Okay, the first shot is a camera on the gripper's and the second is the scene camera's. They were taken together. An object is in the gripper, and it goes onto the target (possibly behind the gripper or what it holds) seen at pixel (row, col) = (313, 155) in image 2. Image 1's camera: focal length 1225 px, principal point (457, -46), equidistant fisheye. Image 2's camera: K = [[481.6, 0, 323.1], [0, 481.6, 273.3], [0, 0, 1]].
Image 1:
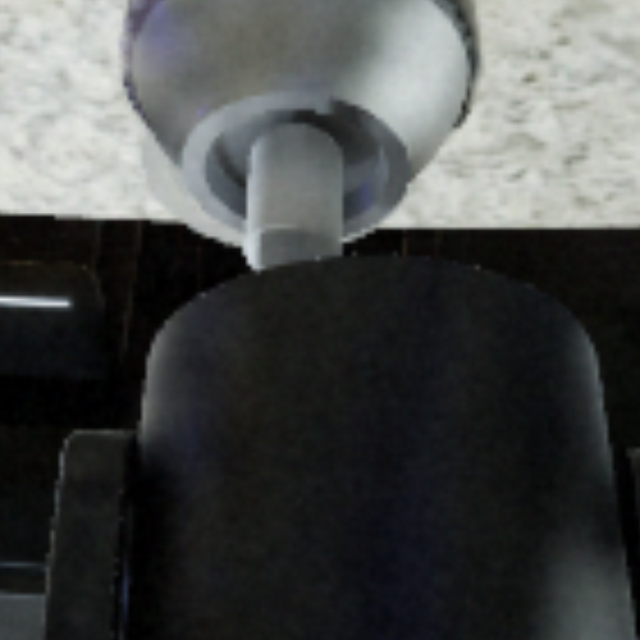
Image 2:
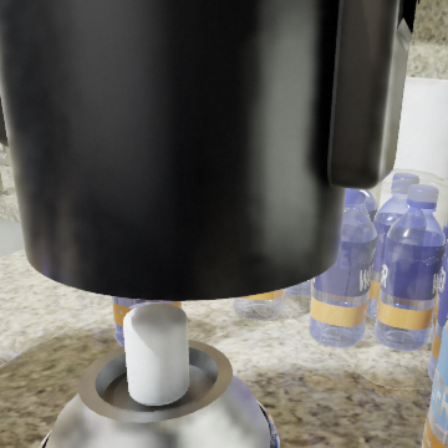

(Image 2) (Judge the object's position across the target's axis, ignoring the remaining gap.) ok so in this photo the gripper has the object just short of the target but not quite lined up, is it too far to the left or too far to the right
too far to the right
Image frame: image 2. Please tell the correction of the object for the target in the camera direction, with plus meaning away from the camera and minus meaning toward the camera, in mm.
+5.9 mm
